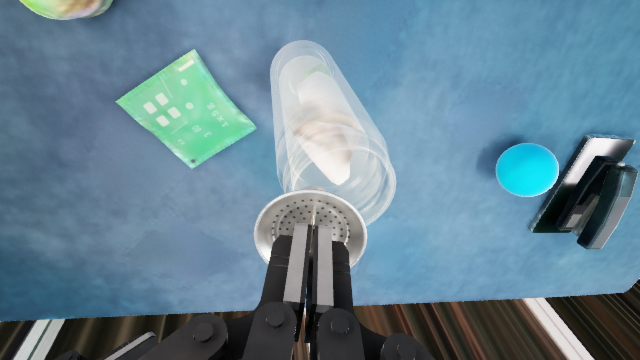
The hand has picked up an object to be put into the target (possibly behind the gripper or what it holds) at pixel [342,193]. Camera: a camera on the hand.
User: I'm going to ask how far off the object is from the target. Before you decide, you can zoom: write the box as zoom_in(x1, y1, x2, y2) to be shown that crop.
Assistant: zoom_in(170, 70, 430, 330)
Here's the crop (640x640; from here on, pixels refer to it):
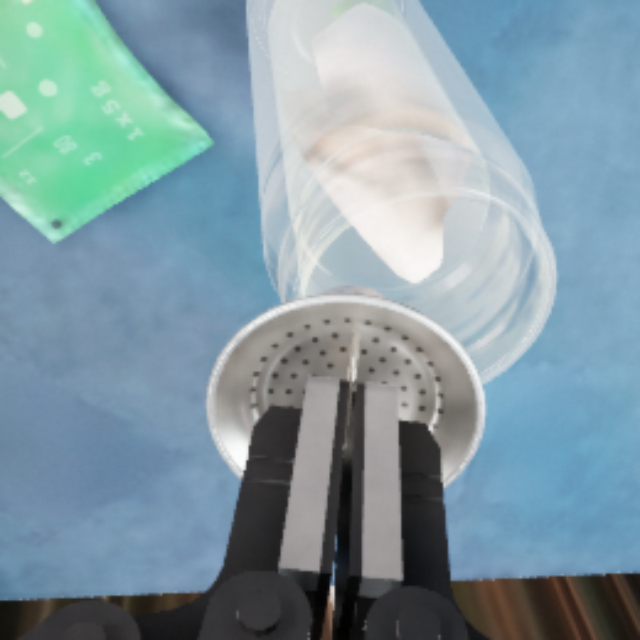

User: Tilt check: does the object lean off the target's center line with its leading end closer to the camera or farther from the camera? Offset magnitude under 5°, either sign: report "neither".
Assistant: farther

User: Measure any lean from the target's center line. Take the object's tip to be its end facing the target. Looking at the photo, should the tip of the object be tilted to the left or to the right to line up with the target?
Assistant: To the left.

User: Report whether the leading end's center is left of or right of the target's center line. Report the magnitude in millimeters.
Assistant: left, 15.3 mm

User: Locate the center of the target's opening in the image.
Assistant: (424,304)

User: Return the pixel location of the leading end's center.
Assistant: (351,330)

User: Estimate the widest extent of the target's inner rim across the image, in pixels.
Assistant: 244 px

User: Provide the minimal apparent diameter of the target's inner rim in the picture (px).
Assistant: 192 px

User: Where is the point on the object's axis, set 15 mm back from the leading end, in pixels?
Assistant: (348,374)

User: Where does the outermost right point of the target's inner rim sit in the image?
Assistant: (542,273)

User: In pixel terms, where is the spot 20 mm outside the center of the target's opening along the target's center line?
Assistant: (446,369)

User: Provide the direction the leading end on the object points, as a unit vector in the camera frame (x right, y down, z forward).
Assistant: [0.02, -0.47, 0.88]

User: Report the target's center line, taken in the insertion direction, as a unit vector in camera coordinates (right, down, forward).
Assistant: [-0.14, -0.55, 0.82]

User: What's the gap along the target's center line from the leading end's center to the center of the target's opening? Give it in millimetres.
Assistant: 4.9 mm

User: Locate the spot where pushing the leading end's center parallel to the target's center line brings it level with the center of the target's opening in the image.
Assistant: (348,315)
